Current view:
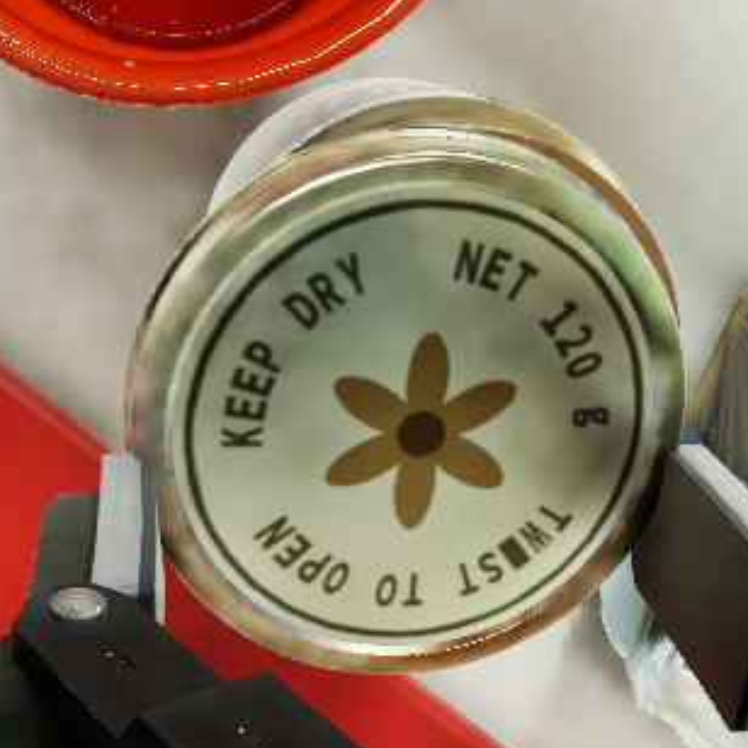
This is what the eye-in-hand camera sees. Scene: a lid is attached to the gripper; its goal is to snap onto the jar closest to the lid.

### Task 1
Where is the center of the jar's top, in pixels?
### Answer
[464, 365]

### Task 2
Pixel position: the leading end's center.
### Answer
[408, 409]

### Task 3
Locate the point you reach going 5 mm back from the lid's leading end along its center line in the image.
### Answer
[416, 424]

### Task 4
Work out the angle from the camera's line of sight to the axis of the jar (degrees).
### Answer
19

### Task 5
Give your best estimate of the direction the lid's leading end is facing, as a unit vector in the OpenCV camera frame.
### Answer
[0.06, -0.35, 0.94]

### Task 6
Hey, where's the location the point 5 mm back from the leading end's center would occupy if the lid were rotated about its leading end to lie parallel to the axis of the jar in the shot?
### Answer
[414, 420]

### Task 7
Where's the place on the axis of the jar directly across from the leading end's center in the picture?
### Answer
[489, 398]

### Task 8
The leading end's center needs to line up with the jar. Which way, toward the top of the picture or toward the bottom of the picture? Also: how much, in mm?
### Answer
2 mm up

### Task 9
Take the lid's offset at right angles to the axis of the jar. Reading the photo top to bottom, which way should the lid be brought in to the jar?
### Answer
Toward the top

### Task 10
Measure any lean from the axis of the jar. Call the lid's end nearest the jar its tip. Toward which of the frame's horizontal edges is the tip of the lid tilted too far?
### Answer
Toward the top edge

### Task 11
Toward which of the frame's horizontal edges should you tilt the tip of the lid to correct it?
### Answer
Toward the bottom edge

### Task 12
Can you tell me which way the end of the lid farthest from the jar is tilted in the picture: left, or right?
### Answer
Right

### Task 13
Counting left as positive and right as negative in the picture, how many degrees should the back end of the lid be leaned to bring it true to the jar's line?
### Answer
2°

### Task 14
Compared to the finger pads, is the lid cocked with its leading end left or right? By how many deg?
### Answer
0 degrees

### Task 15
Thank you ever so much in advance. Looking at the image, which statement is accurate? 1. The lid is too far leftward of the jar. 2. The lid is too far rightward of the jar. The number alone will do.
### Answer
1
